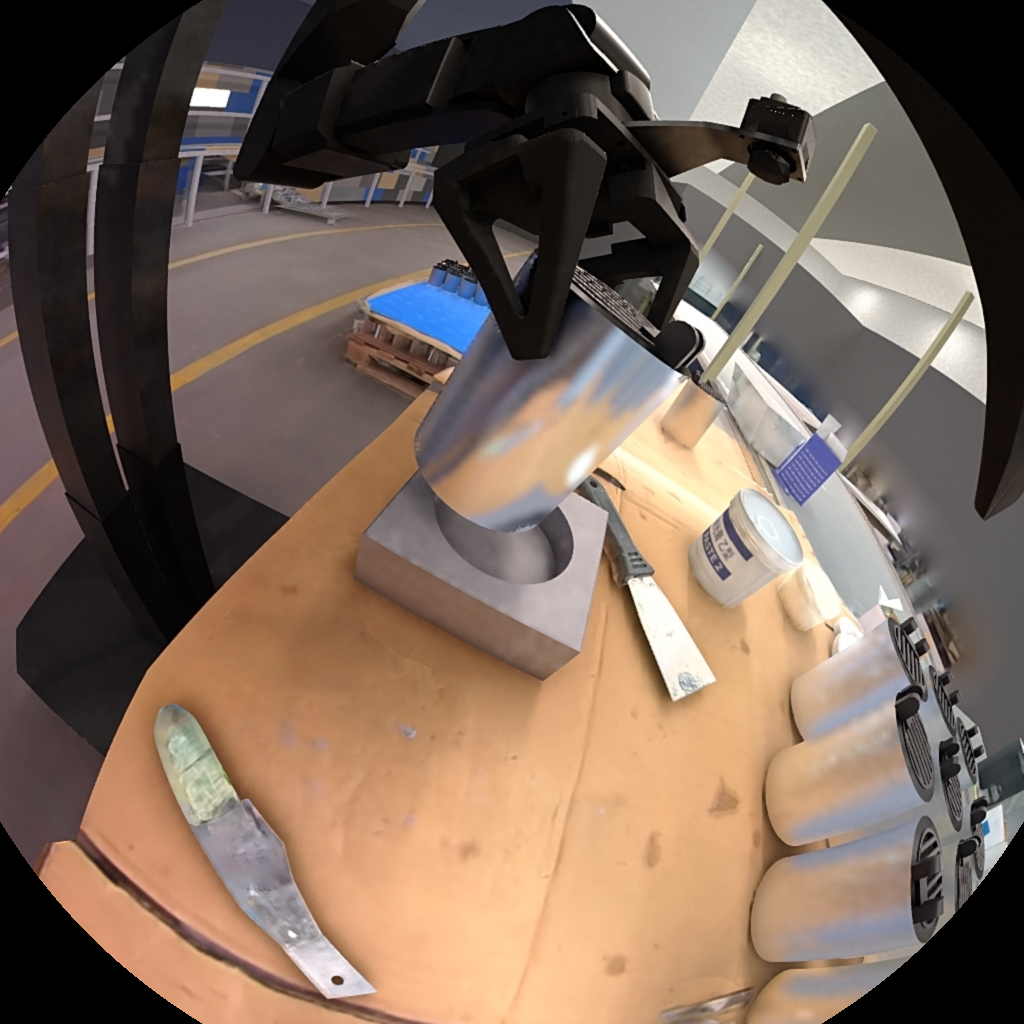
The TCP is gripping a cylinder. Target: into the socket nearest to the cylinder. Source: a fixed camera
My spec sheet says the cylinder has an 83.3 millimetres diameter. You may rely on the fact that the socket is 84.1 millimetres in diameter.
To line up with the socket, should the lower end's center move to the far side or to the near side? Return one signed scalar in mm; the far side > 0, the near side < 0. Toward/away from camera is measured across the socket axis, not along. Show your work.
Lower end at (485,467), socket at (507,519)
Gap along the axis ≈ 18.6 mm
Pushed straight in, it lands at (473,491)
Its miss has a component of 8.1 px to the far side
Scale that way ≈ 1.17 px/mm
Offset = 8.1 / 1.17 = 6.9 mm
Answer: -6.9

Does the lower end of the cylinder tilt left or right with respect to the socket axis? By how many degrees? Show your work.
Lower end at (485,467)
50 mm back along its center line: (538,401)
If it were straight, that would be at (523,392)
The difference has a component of 17.1 px right
At about 2.12 px/mm, that's 17.1 / 2.12 = 8.1 mm
Its rear end leans asin(8.1 / 50) = 9° that way, so its lower end points left
Answer: Left, 9 degrees

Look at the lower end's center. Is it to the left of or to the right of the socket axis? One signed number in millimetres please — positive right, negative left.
-24.5

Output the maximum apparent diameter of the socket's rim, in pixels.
151 px

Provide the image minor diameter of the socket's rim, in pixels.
101 px

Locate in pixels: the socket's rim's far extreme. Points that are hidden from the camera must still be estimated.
(526,479)

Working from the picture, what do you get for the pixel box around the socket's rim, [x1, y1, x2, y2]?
[434, 466, 573, 584]

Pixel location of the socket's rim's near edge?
(482,572)

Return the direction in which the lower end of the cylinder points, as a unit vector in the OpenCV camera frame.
[-0.54, 0.57, 0.62]

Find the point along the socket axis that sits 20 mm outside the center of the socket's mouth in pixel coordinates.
(522,495)
